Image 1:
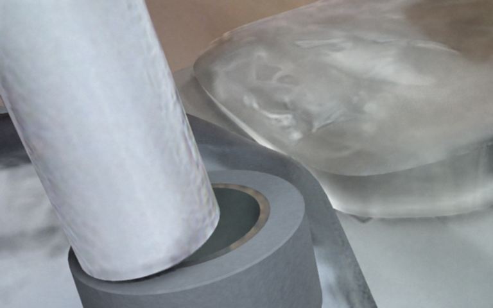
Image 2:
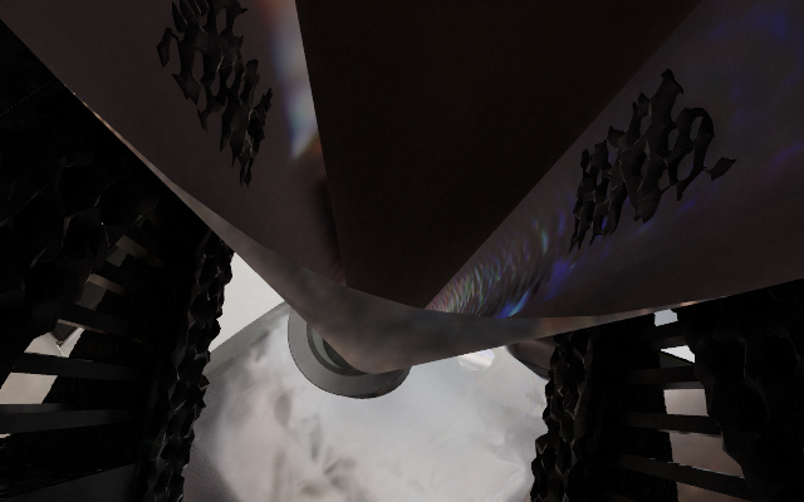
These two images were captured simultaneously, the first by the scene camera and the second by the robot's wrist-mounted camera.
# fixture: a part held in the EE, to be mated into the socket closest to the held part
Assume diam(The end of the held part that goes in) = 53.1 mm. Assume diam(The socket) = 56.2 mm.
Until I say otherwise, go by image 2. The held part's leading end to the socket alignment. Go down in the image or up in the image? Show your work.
Leading end at [375, 331], socket at [353, 326]
Gap along the axis ≈ 3.1 mm
Pushed straight in, it lands at [376, 331]
Its miss has a component of 5.8 px down in the image
Scale that way ≈ 1.52 px/mm
Offset = 5.8 / 1.52 = 3.8 mm
=> up
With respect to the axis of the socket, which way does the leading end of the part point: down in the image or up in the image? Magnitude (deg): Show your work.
Leading end at [375, 331]
50 mm back along its center line: [378, 321]
If it were straight, that would be at [368, 319]
The difference has a component of 2.5 px down in the image
At about 1.85 px/mm, that's 2.5 / 1.85 = 1.4 mm
Its rear end leans asin(1.4 / 50) = 2° that way, so its leading end points up in the image
=> up, 2°
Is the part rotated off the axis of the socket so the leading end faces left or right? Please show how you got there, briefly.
Leading end at [375, 331]
50 mm back along its center line: [378, 321]
If it were straight, that would be at [368, 319]
The difference has a component of 9.7 px right
At about 1.85 px/mm, that's 9.7 / 1.85 = 5.2 mm
Its rear end leans asin(5.2 / 50) = 6° that way, so its leading end points left
=> left
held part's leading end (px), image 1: [150, 235]
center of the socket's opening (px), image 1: [185, 222]
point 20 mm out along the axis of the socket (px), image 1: [172, 174]
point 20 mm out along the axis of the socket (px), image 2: [349, 321]
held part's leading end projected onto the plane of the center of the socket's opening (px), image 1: [152, 242]
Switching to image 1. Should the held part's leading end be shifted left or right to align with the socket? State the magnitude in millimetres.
right, 13.4 mm
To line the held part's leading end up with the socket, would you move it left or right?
right
